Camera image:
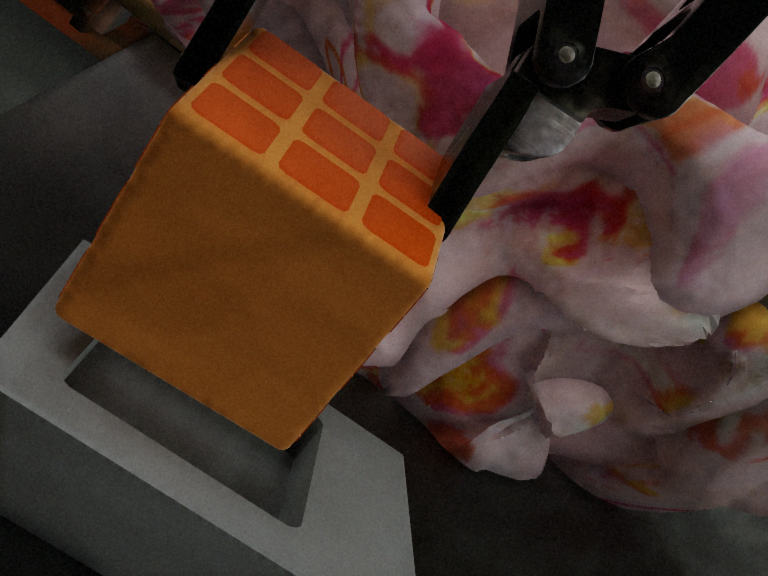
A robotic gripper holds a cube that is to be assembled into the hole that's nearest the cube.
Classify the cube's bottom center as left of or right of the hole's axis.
Left
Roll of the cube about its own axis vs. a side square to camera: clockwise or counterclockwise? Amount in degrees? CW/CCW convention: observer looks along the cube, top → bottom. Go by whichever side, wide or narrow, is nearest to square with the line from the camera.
9° counterclockwise
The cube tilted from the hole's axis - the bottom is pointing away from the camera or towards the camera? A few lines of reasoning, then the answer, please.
If it were straight, the cube would be seen about 68° from end-on
It's seen about 54° from end-on
Its top leans 68 - 54 = 14° towards the camera, so its bottom points away from the camera
So: Away
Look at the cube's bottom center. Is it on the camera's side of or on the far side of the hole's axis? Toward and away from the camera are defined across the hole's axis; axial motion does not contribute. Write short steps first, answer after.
Bottom at (210, 321), hole at (210, 403)
Gap along the axis ≈ 14.6 mm
Pushed straight in, it lands at (174, 368)
Its miss has a component of 5.8 px away from the camera
Scale that way ≈ 1.88 px/mm
Offset = 5.8 / 1.88 = 3.1 mm
So: Far side
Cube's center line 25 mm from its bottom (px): (268, 247)
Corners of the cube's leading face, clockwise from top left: (134, 195), (333, 324), (296, 465), (51, 318)
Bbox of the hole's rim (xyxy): [61, 285, 321, 542]
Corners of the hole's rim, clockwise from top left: (121, 285), (321, 419), (314, 542), (61, 381)
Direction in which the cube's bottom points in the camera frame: [-0.58, 0.65, 0.48]
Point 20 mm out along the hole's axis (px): (261, 338)
